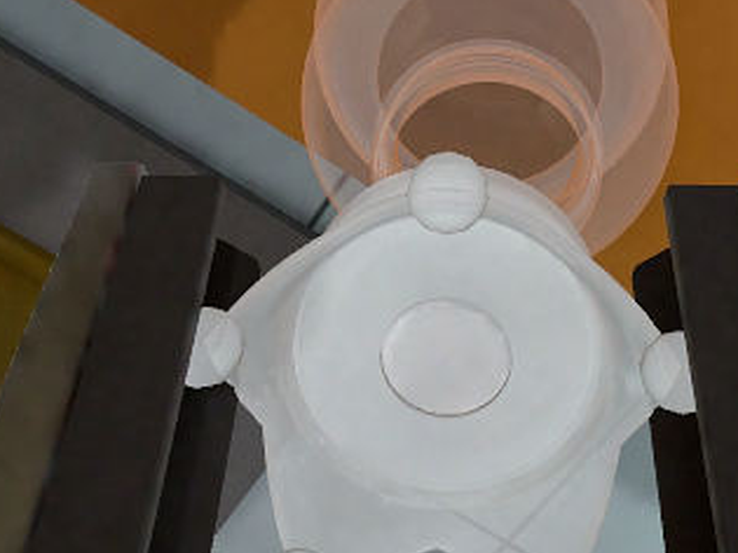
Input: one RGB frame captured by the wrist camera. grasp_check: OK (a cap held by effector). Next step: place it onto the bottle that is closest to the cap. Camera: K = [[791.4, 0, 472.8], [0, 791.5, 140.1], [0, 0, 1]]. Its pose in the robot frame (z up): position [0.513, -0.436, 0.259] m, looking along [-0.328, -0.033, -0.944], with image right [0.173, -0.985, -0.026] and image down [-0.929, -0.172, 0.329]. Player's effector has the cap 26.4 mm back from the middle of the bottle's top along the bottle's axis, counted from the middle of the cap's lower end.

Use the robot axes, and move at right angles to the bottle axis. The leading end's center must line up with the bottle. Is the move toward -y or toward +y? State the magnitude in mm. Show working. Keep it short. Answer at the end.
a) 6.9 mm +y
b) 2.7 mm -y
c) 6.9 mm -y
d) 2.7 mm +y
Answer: Move to the right ≈ 3.6 mm, along [0.11, -0.99, 0.00]
Move further from the camera ≈ -7.6 mm, along [-0.99, -0.11, 0.00]
y: 3.6 × -0.99 + -7.6 × -0.11 = -2.7 mm
=> b
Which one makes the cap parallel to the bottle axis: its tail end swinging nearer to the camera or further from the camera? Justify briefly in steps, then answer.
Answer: If it were straight, the cap would be seen about 31° from end-on
It's seen about 25° from end-on
Its tail end leans 31 - 25 = 6° nearer to the camera, so its leading end points further from the camera
=> further
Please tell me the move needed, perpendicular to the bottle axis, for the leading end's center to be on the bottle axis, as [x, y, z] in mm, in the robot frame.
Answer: [7.9, -2.7, 0.0]
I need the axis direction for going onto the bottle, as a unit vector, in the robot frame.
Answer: [0.00, 0.00, -1.00]
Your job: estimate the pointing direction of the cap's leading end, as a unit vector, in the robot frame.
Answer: [-0.11, -0.02, -0.99]
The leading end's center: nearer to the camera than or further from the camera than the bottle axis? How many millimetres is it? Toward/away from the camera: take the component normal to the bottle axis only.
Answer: 7.6 mm further
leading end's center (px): (452, 304)
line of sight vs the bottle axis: 22°
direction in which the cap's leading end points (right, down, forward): [0.02, -0.22, 0.98]
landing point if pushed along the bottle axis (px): (460, 220)
